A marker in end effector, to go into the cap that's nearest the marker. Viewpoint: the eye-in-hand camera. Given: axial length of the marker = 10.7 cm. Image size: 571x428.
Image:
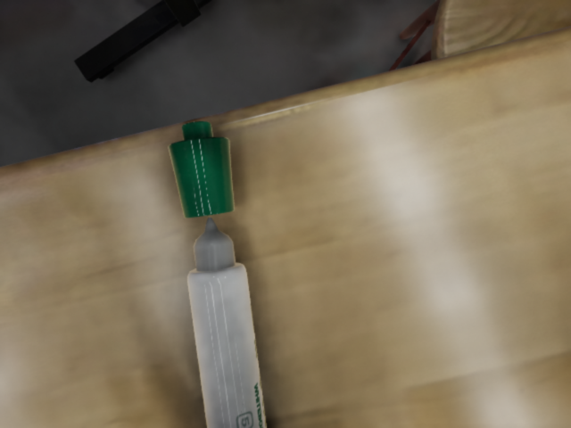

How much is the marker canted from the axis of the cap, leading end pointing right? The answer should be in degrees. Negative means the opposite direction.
1
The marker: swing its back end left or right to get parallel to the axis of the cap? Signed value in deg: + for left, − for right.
-1
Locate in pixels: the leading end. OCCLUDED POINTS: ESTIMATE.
[209, 217]
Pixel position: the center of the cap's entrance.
[209, 214]
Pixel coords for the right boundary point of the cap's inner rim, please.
[232, 211]
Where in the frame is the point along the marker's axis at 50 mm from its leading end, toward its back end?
[231, 381]
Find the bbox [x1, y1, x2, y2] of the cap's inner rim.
[186, 211, 232, 217]
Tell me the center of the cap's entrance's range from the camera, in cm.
13.2 cm
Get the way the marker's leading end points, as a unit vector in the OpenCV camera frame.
[-0.12, -0.99, -0.04]
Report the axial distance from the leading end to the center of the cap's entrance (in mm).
0.9 mm
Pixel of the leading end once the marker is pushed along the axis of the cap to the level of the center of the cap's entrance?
[209, 214]
